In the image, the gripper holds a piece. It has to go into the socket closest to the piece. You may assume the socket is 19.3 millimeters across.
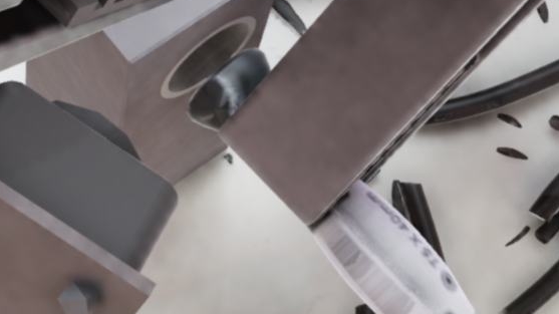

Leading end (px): [217, 75]
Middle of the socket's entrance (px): [208, 57]
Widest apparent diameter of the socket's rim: 102 px
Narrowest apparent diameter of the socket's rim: 29 px
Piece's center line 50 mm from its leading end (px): [400, 273]
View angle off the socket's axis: 74 degrees
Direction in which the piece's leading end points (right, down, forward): [-0.67, -0.73, 0.10]
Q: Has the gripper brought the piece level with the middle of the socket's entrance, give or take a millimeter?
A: No
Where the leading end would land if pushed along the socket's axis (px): [202, 57]
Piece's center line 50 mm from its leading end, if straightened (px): [389, 280]
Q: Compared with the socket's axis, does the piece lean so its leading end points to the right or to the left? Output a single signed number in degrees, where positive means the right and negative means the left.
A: -3
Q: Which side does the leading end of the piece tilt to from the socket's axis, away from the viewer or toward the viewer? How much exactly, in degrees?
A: Toward, 6 degrees
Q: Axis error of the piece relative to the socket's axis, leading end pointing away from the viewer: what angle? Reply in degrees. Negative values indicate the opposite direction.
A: -6
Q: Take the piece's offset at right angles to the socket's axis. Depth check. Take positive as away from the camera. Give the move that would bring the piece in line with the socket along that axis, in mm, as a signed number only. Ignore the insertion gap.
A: +3
